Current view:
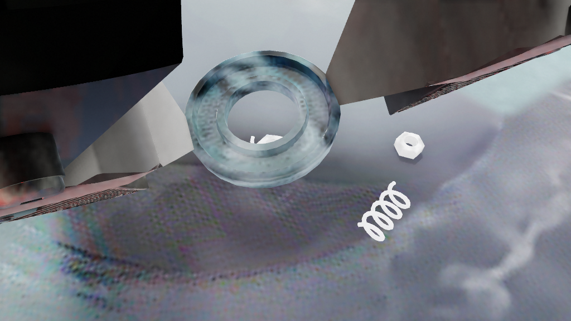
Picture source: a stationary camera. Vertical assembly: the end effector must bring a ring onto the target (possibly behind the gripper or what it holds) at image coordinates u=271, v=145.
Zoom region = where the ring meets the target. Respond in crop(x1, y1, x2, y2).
crop(150, 40, 360, 250)
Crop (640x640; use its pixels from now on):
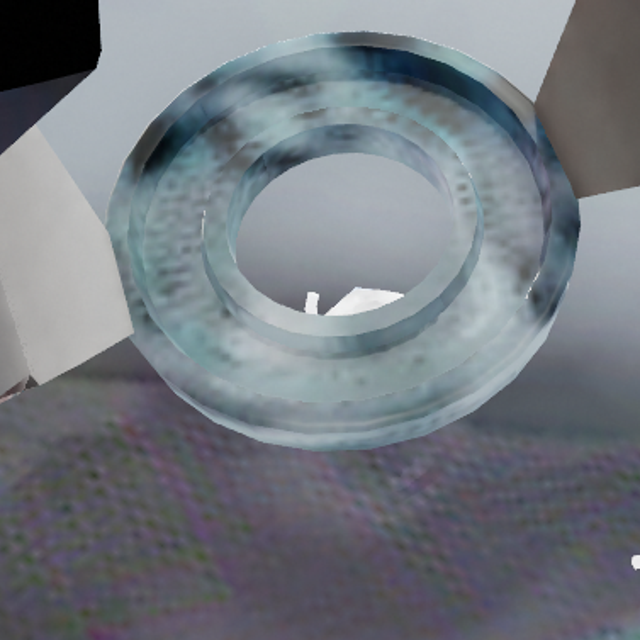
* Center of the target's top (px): (370, 319)
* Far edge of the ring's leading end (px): (343, 65)
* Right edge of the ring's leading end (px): (573, 232)
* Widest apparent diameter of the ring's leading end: 453 px
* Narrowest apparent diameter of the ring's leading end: 380 px
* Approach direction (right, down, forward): [-0.04, 0.60, 0.80]
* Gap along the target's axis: 0.0072 m
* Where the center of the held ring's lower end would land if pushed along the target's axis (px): (345, 287)
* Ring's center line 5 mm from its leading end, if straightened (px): (344, 208)
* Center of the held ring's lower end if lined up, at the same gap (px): (371, 275)
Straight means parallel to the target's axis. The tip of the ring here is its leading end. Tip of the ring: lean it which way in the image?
Left
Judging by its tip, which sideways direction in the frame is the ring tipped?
Right
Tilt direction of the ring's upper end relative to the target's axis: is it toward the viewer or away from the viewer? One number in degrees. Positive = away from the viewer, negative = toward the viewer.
-10
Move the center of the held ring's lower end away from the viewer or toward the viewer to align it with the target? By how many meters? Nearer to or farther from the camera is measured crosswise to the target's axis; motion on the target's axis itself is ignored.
0.0044 m toward
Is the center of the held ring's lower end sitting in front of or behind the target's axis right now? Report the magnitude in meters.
0.0044 m behind
